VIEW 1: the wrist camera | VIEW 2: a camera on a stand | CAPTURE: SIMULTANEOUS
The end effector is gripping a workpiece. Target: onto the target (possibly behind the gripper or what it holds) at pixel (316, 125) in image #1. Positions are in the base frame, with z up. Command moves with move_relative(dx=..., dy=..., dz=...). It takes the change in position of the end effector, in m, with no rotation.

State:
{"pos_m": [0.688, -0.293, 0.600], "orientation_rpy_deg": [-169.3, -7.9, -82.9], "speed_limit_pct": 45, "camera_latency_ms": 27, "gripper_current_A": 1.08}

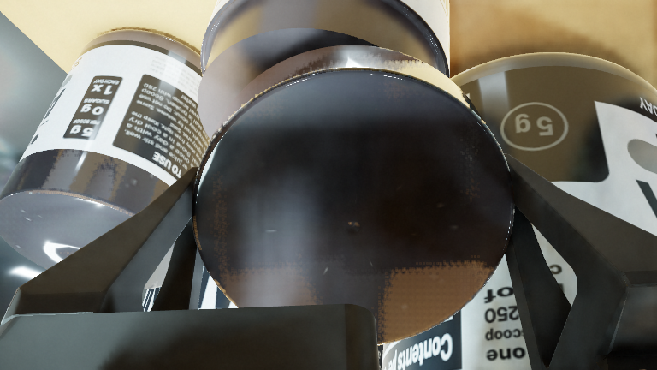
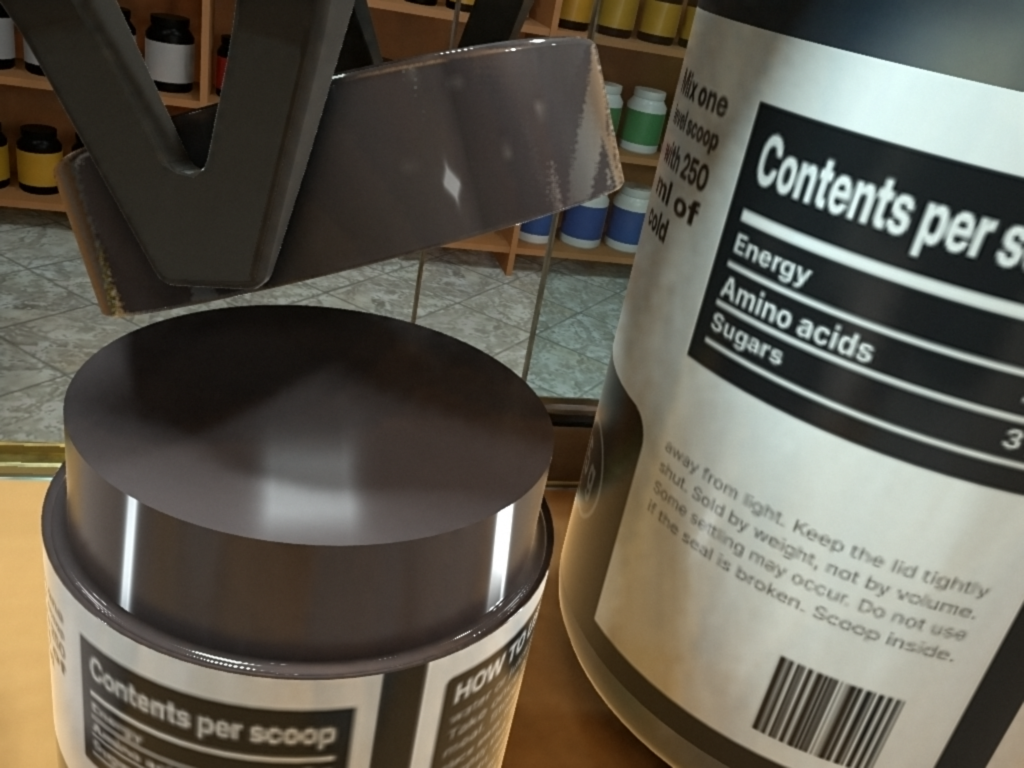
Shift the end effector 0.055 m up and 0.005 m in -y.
move_relative(dx=0.000, dy=-0.005, dz=0.055)

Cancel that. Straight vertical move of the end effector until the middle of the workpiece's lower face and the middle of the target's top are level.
move_relative(dx=0.000, dy=0.000, dz=-0.025)
